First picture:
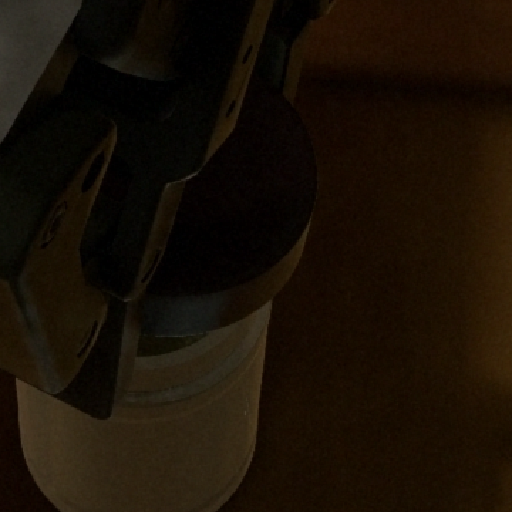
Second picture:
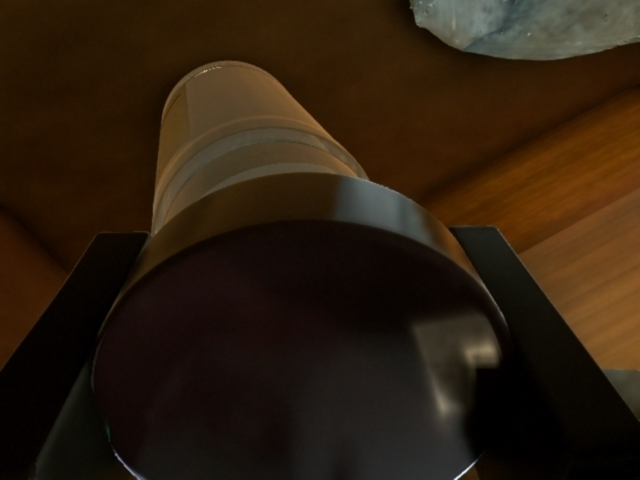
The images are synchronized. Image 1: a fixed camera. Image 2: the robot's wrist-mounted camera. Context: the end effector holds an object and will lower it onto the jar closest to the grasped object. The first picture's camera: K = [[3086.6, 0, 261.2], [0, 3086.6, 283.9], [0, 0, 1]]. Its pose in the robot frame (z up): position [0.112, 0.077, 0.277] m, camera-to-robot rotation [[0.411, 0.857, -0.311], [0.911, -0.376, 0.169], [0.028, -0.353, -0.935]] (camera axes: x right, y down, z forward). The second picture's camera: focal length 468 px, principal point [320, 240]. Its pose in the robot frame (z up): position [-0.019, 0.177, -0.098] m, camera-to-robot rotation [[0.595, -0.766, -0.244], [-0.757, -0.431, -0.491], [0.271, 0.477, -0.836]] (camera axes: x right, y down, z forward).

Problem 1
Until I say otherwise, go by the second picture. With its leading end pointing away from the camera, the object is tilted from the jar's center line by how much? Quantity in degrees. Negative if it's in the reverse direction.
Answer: +4
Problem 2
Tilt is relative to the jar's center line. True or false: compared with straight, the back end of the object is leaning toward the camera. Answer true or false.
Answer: true
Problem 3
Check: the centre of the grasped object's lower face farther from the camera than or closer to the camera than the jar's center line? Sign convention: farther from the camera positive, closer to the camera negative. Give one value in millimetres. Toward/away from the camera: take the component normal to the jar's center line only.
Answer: -2.9
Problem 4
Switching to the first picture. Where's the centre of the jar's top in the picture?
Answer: [138, 250]
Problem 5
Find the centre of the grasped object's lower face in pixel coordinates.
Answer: [158, 208]
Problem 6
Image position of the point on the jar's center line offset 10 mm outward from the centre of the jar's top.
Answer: [138, 225]
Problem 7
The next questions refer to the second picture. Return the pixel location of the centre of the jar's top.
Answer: [286, 277]
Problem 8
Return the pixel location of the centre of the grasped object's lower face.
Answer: [304, 335]
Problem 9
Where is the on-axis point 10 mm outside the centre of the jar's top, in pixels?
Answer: [301, 315]
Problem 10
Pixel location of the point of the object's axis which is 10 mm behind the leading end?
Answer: [306, 397]
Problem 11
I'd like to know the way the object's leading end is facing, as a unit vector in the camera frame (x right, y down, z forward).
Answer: [-0.05, -0.48, 0.87]
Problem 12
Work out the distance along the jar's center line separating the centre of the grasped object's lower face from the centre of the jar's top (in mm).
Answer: 17.4
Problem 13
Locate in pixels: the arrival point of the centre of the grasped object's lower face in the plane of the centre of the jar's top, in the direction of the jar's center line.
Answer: [277, 264]
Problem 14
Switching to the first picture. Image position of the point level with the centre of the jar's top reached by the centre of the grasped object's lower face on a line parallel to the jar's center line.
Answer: [158, 251]
